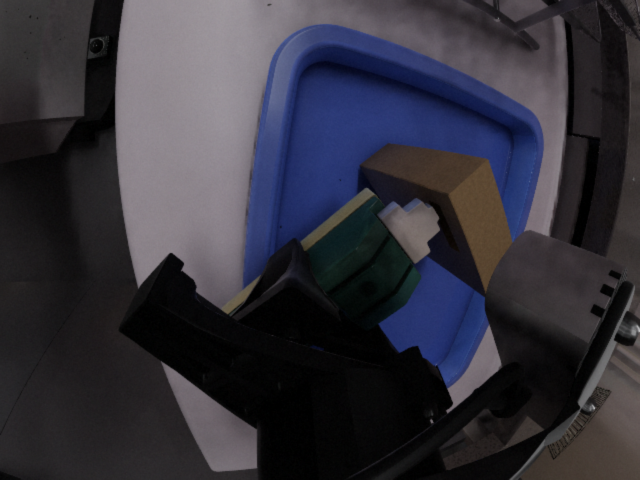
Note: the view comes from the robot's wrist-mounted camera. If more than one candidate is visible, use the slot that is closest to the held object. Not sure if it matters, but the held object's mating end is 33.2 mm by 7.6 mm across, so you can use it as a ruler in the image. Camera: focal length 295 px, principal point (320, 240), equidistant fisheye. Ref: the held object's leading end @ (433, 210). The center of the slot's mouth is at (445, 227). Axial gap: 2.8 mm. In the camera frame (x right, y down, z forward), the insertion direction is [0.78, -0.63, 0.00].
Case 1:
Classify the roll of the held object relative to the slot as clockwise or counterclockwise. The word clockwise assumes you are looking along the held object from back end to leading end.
counterclockwise
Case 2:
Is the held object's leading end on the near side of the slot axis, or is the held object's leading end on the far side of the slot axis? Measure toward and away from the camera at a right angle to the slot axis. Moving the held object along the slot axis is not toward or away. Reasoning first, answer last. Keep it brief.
Leading end at (433, 210), slot at (445, 227)
Gap along the axis ≈ 2.8 mm
Pushed straight in, it lands at (436, 206)
Its miss has a component of 7.0 px to the near side
Scale that way ≈ 0.68 px/mm
Offset = 7.0 / 0.68 = 10.3 mm
Answer: near side
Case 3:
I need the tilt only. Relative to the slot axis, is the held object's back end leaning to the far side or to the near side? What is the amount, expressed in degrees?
10° to the far side
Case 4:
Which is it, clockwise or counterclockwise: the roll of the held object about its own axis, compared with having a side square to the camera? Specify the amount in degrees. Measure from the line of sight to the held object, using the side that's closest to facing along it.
31° clockwise
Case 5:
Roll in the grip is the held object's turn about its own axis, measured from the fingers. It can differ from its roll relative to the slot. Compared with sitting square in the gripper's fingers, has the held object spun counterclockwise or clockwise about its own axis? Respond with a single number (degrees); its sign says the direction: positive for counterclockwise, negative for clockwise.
6
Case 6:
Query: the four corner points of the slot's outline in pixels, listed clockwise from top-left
(428, 200), (439, 204), (460, 253), (450, 246)
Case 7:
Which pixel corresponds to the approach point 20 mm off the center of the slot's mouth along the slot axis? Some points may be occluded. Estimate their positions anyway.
(418, 251)
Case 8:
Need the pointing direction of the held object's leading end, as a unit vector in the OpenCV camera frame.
[0.76, -0.62, -0.17]
